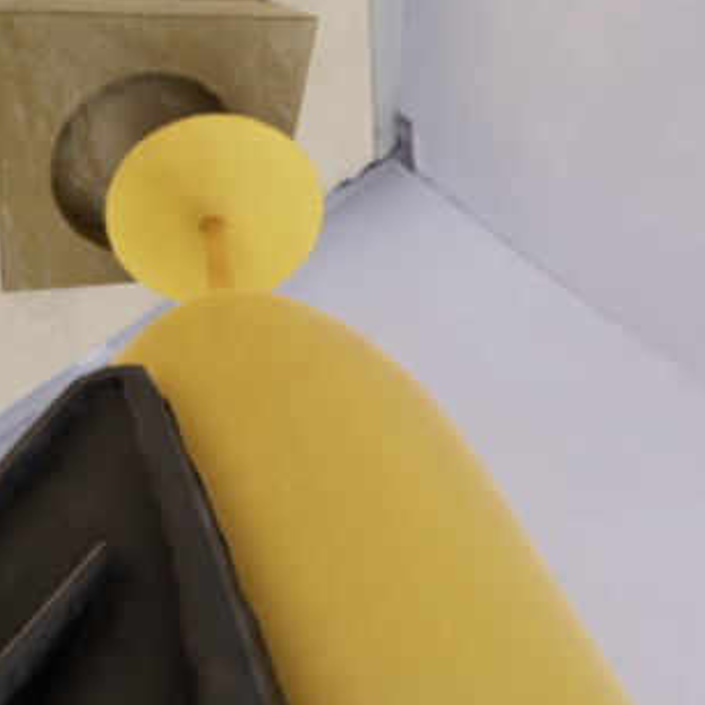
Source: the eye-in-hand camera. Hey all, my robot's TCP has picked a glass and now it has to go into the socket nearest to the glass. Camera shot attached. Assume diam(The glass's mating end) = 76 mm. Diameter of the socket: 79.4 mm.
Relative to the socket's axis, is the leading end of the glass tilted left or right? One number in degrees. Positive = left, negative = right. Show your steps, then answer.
Leading end at [212, 215]
50 mm back along its center line: [224, 300]
If it were straight, that would be at [271, 297]
The difference has a component of 45.1 px left
At about 3.35 px/mm, that's 45.1 / 3.35 = 13.5 mm
Its rear end leans asin(13.5 / 50) = 16° that way, so its leading end points right
So: -16

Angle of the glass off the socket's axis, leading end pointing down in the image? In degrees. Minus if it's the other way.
0

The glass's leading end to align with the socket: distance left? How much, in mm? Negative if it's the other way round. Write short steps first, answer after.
Leading end at [212, 215], socket at [148, 169]
Gap along the axis ≈ 38.6 mm
Pushed straight in, it lands at [180, 172]
Its miss has a component of 32.4 px right
Scale that way ≈ 2.38 px/mm
Offset = 32.4 / 2.38 = 13.6 mm
So: 13.6

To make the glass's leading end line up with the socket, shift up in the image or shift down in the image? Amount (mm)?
2.4 mm up
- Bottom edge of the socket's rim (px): [146, 253]
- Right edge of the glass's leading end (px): [320, 218]
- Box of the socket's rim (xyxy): [49, 71, 240, 253]
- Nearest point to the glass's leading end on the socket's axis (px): [175, 213]
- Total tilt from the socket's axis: 16 degrees
